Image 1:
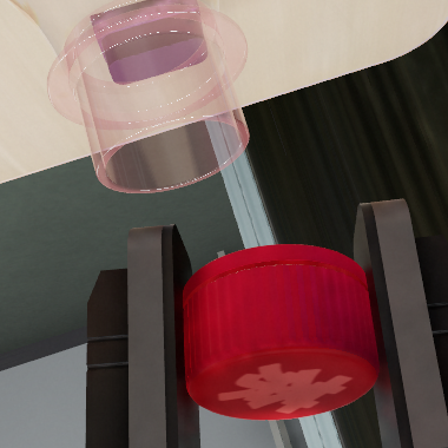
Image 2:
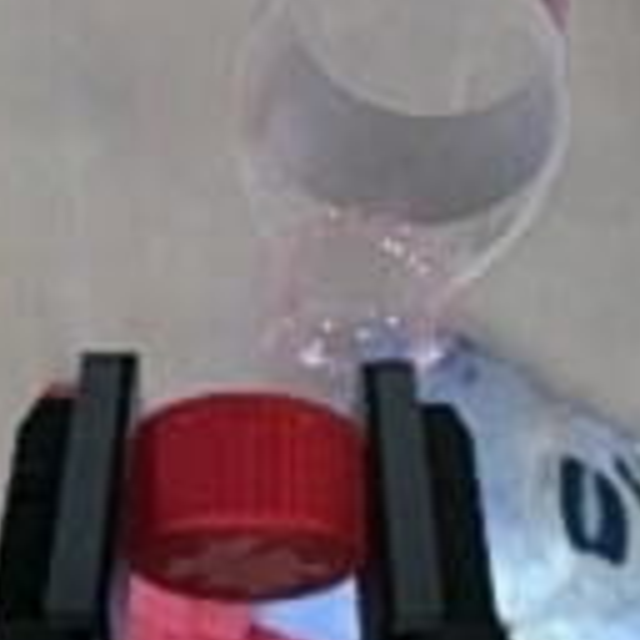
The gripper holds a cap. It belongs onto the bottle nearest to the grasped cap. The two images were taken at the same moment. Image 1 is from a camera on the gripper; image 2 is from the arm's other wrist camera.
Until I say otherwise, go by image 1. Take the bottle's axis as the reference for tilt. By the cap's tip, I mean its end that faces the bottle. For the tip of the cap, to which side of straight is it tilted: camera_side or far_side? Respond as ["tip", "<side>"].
["tip", "far_side"]
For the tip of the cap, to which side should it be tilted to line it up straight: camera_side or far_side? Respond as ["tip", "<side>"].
["tip", "camera_side"]
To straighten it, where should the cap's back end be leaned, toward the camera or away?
It should be leaned away from the camera.
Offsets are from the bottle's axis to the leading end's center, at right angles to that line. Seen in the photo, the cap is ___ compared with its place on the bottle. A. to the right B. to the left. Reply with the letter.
A
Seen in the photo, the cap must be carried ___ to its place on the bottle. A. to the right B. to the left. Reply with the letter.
B
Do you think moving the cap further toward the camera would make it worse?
No
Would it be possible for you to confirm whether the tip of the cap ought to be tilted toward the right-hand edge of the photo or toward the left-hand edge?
It ought to be tilted toward the left-hand edge.
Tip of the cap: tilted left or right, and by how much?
Right by 11°
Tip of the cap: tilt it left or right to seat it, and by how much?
Left by 11°
